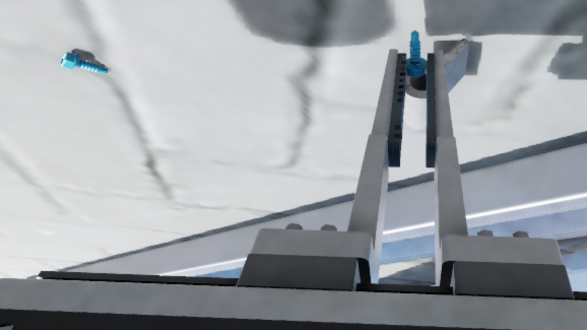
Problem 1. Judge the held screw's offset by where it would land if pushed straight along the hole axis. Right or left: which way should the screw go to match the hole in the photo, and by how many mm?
Right, 3 mm

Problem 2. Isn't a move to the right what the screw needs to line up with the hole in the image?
Yes

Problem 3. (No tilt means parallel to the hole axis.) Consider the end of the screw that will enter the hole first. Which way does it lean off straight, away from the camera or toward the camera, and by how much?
Toward the camera, 17°
